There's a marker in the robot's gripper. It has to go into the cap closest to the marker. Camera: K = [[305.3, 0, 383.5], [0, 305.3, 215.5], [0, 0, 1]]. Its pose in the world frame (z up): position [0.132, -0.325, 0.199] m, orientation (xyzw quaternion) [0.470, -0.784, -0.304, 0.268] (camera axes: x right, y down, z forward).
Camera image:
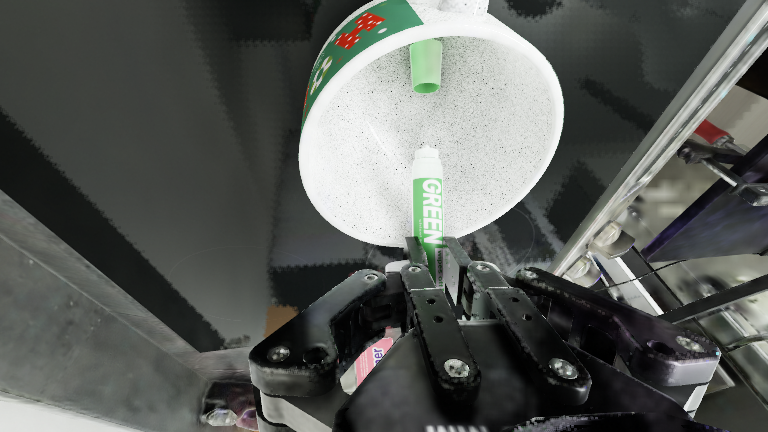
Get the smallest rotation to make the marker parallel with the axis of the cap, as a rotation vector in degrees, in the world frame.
[-2, -4, 1]
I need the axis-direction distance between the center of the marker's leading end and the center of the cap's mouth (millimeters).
31.7
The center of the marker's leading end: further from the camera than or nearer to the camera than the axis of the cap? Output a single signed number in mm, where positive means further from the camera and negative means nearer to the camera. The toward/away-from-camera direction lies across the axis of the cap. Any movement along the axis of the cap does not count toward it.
4.8
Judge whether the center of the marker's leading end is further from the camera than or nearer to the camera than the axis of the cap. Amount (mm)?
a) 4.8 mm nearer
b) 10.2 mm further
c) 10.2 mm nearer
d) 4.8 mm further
d
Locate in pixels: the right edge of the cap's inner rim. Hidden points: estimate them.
(438,87)
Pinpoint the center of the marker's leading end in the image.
(426,145)
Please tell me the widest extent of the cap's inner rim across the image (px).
25
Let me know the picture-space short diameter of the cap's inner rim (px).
10
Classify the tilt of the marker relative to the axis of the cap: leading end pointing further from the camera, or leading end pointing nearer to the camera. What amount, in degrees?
5° further
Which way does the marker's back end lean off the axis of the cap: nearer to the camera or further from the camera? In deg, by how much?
5° nearer
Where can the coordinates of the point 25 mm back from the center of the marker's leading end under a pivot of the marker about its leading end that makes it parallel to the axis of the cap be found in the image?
(426,187)
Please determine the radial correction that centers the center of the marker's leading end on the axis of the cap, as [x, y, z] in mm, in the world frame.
[3.7, -0.4, 3.1]
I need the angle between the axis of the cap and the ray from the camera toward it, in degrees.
68
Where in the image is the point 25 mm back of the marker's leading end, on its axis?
(427,187)
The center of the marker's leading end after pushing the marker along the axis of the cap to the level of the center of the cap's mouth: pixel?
(426,91)
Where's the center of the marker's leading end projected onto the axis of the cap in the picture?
(426,143)
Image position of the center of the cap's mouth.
(426,88)
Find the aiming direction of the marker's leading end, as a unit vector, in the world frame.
[0.52, -0.35, -0.78]
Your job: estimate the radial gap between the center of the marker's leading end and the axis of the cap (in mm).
4.8
